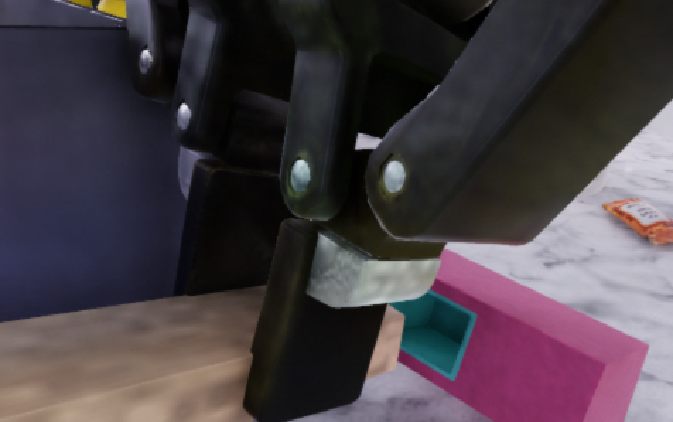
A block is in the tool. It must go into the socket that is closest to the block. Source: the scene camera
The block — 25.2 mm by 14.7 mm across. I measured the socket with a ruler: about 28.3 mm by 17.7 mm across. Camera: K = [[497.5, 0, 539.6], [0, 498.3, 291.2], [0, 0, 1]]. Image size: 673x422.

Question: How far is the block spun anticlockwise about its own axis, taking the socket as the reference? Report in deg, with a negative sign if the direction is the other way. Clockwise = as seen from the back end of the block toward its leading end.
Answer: -1

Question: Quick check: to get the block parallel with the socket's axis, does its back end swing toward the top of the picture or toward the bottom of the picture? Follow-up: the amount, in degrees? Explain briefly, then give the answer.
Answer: Leading end at [367, 319]
50 mm back along its center line: [105, 384]
If it were straight, that would be at [120, 339]
The difference has a component of 43.9 px toward the bottom of the picture
At about 6.41 px/mm, that's 43.9 / 6.41 = 6.8 mm
Its back end leans asin(6.8 / 50) = 8° that way, so its leading end points toward the top of the picture
Answer: 8 degrees up

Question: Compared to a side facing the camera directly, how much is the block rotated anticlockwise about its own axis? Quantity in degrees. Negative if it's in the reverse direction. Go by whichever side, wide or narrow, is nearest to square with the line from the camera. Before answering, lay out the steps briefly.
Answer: Across its leading end, its midline runs from [363, 345] to [371, 292]
Square to the camera, that would run from [374, 348] to [359, 289]
So it's rolled about 35° clockwise
Answer: -35

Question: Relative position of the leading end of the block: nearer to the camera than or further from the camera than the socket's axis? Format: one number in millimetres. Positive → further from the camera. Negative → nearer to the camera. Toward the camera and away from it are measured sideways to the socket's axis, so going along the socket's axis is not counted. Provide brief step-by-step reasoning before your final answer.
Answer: Leading end at [367, 319], socket at [422, 323]
Gap along the axis ≈ 20.7 mm
Pushed straight in, it lands at [423, 314]
Its miss has a component of 1.7 px nearer to the camera
Scale that way ≈ 2.83 px/mm
Offset = 1.7 / 2.83 = 0.6 mm
Answer: -0.6

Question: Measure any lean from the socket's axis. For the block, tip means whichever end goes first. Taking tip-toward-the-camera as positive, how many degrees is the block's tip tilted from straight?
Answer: 10 degrees
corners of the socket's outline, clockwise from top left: [395, 275], [471, 315], [450, 375], [378, 331]
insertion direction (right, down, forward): [0.44, -0.01, 0.90]
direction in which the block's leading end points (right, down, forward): [0.56, -0.16, 0.81]
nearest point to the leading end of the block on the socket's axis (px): [366, 329]
